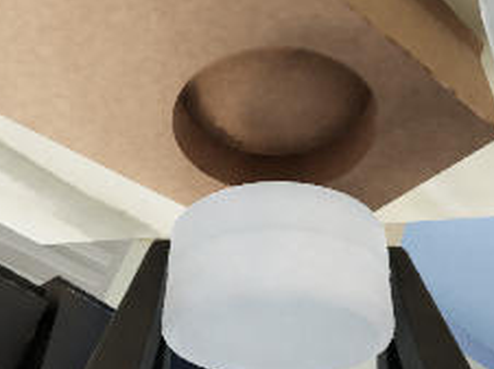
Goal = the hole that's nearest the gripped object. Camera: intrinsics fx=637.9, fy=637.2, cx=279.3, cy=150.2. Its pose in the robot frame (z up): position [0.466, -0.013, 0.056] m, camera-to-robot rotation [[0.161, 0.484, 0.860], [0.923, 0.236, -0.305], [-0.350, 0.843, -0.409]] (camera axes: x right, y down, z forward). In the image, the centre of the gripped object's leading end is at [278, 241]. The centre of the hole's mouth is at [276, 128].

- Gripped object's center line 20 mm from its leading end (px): [277, 341]
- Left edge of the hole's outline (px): [172, 129]
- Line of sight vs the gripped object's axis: 60 degrees
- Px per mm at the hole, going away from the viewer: 3.4
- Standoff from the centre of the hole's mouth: 23 mm
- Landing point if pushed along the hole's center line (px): [277, 154]
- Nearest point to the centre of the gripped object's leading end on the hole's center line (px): [277, 216]
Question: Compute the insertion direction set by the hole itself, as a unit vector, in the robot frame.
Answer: [0.22, -0.39, -0.89]
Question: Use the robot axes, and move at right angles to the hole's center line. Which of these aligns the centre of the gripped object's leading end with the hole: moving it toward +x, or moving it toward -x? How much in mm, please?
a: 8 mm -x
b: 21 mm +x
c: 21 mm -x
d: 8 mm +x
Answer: a
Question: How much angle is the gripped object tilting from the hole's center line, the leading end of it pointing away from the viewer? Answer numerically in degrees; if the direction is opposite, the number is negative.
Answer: -4
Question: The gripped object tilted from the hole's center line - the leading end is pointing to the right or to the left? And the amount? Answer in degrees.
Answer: Right, 1 degree
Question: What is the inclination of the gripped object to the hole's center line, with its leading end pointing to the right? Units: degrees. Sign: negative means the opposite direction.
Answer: 1
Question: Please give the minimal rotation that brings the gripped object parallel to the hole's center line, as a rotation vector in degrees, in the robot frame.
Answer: [-1, -4, 1]
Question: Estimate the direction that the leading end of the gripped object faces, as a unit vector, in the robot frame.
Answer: [0.15, -0.37, -0.91]
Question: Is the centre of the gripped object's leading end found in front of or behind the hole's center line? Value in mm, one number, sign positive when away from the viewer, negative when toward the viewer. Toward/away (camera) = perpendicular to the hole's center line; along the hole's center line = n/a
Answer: 8
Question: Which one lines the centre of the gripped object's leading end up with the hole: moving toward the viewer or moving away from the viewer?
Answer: Toward
